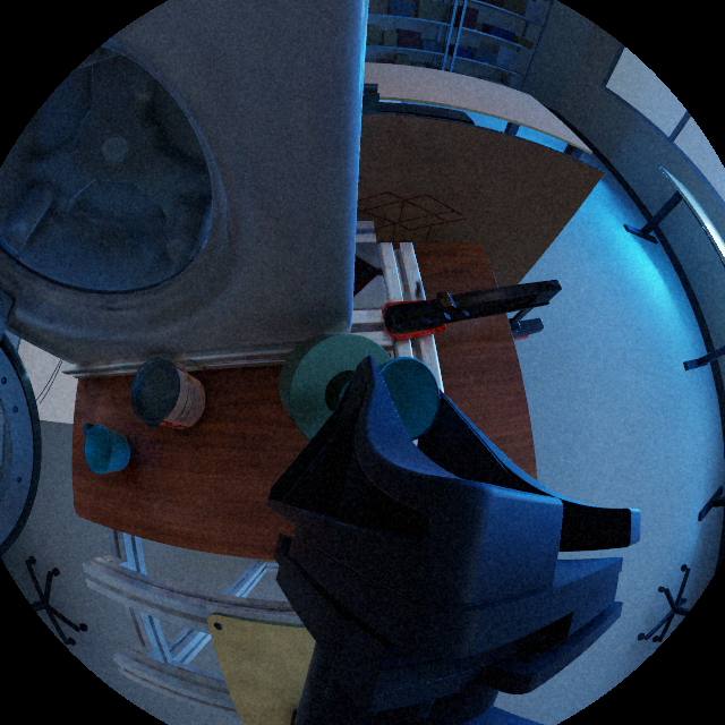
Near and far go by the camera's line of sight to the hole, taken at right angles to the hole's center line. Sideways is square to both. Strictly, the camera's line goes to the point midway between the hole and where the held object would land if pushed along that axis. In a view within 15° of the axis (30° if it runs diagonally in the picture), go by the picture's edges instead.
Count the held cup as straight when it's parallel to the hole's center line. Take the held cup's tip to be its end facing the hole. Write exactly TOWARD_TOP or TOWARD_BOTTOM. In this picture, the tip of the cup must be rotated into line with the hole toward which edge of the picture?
TOWARD_TOP
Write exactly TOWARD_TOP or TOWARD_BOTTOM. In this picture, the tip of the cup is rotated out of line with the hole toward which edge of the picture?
TOWARD_BOTTOM
